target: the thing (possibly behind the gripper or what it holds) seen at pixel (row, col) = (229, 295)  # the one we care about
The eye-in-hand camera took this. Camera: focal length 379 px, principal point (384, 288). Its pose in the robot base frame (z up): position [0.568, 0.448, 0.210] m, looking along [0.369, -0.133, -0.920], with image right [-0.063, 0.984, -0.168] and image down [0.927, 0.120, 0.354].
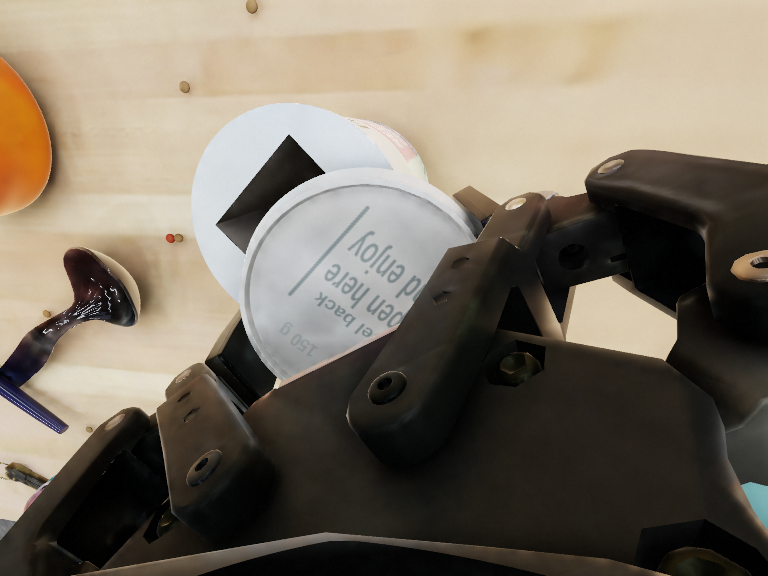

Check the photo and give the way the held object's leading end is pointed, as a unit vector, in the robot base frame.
[0.01, -0.18, -0.98]
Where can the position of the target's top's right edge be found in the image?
(410, 233)
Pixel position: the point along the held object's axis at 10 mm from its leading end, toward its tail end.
(366, 309)
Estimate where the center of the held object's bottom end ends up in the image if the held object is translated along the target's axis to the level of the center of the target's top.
(372, 288)
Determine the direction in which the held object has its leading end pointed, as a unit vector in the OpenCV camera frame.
[-0.02, -0.36, 0.93]
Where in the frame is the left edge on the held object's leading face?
(243, 297)
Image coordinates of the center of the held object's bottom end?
(367, 296)
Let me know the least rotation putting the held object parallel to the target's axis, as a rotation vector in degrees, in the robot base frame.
[11, 1, 0]
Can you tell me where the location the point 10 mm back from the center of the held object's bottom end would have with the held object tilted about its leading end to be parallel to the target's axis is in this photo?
(360, 309)
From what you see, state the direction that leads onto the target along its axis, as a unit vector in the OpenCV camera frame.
[0.17, -0.35, 0.92]
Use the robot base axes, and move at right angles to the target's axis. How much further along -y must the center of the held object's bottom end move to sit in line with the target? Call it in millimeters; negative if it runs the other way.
27
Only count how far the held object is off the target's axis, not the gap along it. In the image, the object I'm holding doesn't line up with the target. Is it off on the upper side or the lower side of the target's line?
lower
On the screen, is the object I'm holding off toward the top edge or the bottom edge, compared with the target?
bottom
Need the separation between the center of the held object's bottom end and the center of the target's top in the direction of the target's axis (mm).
7
